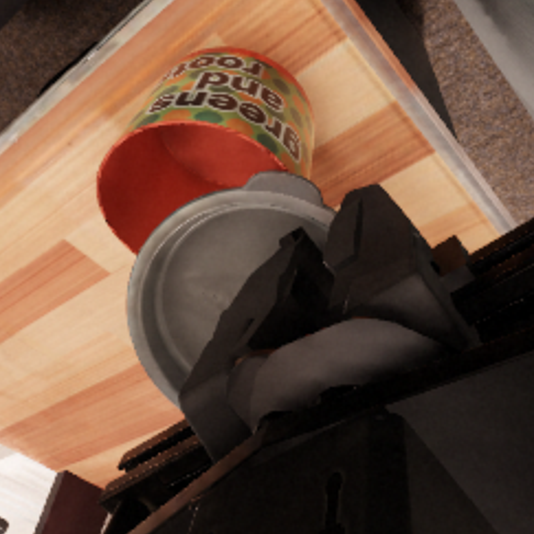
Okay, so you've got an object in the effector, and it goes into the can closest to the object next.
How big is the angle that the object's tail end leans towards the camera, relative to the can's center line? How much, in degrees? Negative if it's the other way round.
+22
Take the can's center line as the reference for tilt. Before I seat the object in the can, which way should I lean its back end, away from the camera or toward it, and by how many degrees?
Away from the camera, by 22 degrees.
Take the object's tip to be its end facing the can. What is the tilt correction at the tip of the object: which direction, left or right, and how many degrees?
Left, 7°
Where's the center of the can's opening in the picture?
[200, 211]
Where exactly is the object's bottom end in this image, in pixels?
[262, 306]
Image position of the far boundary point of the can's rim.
[186, 277]
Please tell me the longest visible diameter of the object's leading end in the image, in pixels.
219 px
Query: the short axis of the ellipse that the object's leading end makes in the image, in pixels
199 px
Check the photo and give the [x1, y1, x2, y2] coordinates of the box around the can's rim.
[100, 124, 300, 280]
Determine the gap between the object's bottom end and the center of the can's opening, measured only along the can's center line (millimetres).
30 mm
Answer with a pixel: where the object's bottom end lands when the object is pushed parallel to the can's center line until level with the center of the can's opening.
[276, 227]
